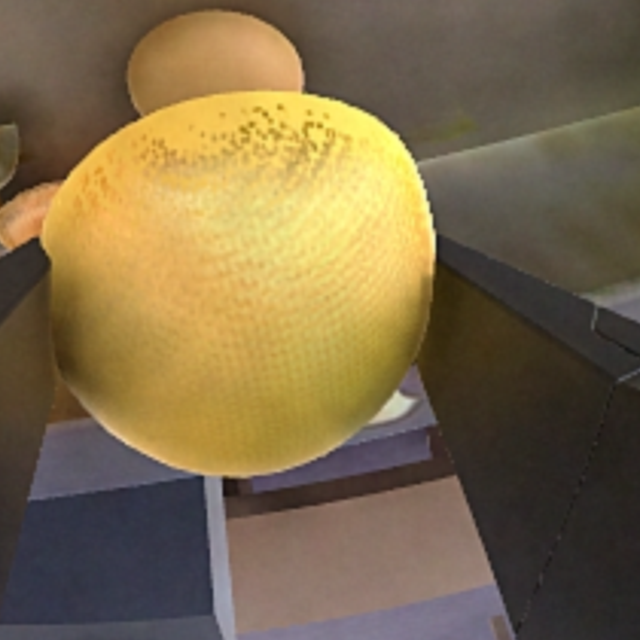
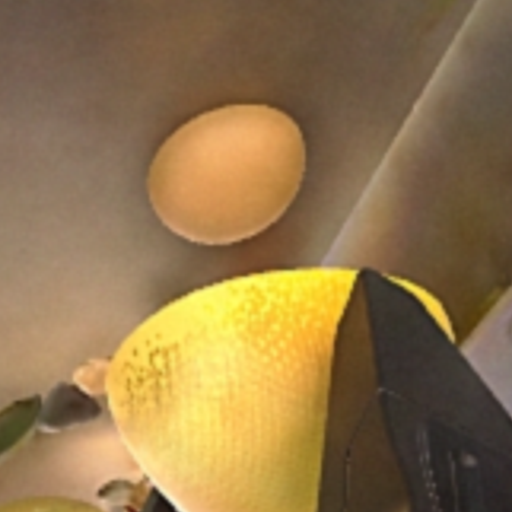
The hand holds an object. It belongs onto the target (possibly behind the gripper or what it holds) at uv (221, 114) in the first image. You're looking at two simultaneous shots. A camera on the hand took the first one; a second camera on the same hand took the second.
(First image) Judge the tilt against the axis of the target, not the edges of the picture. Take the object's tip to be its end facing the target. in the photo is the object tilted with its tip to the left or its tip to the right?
right

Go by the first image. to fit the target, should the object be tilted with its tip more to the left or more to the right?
left

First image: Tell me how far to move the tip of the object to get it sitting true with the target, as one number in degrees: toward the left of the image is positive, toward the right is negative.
3°

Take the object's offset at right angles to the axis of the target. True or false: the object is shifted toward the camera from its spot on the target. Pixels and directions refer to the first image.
False

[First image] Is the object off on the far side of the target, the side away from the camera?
Yes

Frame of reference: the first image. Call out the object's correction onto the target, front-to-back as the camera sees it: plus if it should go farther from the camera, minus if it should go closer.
-2.4 mm

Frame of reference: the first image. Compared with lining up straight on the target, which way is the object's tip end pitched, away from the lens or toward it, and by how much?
Toward the lens, 3°

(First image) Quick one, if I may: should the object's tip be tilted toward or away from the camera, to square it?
Away
